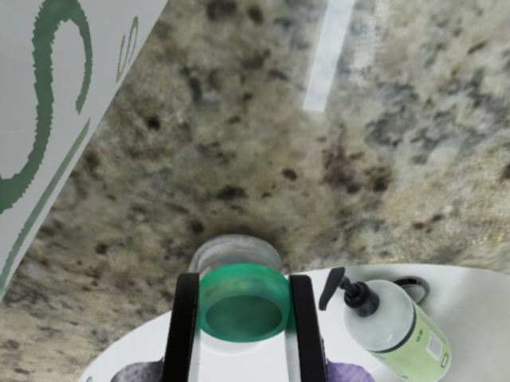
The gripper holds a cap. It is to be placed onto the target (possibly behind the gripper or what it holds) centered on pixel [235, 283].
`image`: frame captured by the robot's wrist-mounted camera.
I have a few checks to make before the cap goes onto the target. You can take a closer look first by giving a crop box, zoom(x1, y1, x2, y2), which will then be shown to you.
zoom(170, 190, 330, 350)
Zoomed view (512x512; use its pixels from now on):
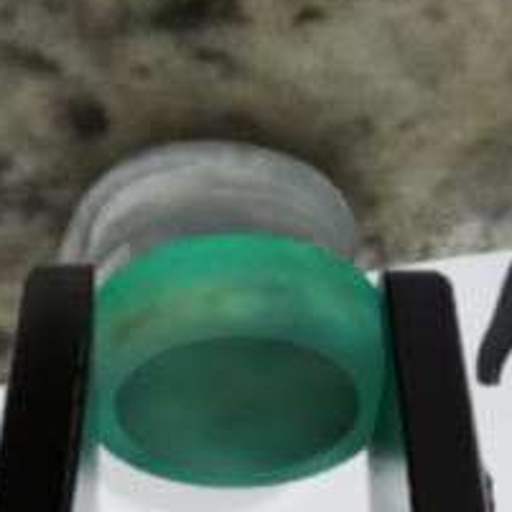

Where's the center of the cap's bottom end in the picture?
(237, 330)

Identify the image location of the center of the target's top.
(211, 297)

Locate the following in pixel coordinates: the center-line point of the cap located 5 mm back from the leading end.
(237, 372)

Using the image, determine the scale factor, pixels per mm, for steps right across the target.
9.4

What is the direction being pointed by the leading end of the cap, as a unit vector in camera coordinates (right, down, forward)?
[-0.03, -0.64, 0.77]

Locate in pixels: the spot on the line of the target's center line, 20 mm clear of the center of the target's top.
(206, 473)

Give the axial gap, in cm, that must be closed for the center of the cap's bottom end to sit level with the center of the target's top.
0.55 cm

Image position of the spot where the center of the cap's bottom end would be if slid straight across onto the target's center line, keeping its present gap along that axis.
(210, 341)

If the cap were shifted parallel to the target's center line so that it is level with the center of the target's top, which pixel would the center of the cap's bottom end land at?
(237, 286)

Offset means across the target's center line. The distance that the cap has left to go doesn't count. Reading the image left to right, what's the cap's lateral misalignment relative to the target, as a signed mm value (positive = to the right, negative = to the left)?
+2.8 mm

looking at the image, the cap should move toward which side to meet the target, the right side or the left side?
the left side

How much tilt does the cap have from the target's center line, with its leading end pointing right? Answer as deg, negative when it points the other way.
-1

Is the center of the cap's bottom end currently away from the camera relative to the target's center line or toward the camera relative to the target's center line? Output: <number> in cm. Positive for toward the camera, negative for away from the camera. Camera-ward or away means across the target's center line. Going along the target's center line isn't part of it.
0.19

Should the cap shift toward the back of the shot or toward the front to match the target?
Toward the back
